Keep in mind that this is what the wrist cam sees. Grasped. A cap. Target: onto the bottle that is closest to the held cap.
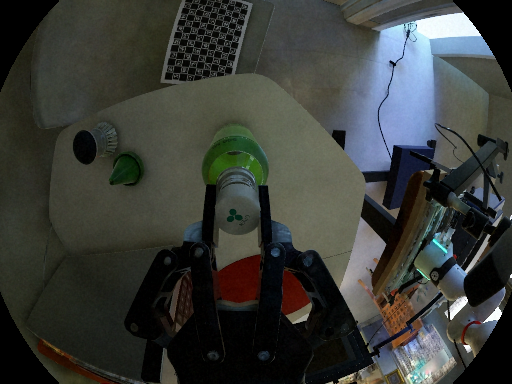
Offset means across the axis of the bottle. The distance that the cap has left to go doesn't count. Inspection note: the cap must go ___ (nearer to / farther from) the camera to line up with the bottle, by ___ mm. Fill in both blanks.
Nearer to, 2.3 mm
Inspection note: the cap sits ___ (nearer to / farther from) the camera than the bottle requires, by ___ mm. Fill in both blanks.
Farther from, 2.3 mm
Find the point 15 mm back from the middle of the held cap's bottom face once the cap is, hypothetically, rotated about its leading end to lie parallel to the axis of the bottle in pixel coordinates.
[238, 215]
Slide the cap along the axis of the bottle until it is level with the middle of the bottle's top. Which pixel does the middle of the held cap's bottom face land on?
[237, 200]
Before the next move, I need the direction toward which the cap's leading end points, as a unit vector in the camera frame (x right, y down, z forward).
[-0.06, -0.43, 0.90]
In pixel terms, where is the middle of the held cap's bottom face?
[238, 203]
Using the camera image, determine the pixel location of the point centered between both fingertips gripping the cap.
[238, 190]
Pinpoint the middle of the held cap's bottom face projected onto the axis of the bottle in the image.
[237, 200]
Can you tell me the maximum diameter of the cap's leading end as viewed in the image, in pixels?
44 px
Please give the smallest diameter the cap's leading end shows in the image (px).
38 px
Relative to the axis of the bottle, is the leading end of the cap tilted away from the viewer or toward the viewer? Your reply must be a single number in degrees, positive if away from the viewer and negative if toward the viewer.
0.5
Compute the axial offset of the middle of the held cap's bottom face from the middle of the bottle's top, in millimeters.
3.6 mm
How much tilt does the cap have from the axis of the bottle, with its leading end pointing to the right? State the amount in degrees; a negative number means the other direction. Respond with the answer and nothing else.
3.4
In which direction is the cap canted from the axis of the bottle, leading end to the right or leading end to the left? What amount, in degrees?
Right, 3.4°
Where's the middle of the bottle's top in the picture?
[237, 197]
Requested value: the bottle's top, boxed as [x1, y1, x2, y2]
[219, 181, 254, 212]
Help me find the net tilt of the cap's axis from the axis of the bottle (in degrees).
3.4°
